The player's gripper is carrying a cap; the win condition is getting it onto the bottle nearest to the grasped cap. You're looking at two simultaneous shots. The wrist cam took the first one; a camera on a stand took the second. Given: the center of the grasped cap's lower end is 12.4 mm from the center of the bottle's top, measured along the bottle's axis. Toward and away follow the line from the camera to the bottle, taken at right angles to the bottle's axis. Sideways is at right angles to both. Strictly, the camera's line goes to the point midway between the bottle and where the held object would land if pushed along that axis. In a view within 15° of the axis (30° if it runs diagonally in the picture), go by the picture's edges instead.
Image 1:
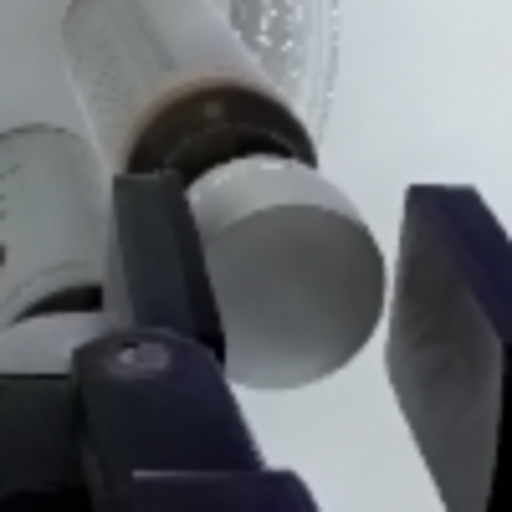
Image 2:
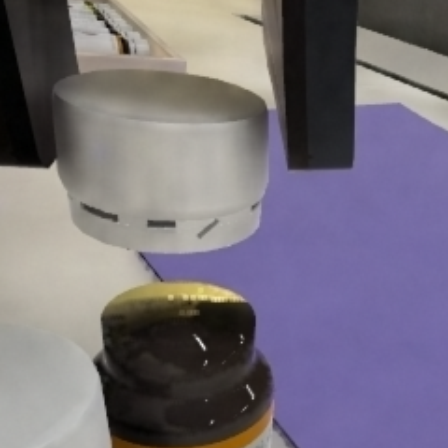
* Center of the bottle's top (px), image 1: (238, 215)
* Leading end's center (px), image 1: (255, 245)
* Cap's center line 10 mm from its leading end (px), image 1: (277, 285)
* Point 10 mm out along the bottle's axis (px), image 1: (259, 251)
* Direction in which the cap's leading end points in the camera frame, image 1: [-0.12, -0.43, 0.90]
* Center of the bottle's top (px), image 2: (180, 315)
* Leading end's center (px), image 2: (169, 214)
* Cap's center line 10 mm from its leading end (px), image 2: (166, 126)
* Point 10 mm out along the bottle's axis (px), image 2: (179, 241)
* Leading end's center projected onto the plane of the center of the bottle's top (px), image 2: (172, 307)
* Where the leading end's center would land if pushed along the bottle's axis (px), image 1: (229, 200)

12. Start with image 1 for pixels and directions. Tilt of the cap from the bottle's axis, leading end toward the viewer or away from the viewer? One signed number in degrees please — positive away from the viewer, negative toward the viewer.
0

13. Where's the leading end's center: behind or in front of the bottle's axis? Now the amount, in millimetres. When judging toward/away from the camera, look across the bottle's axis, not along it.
In front, 2.2 mm
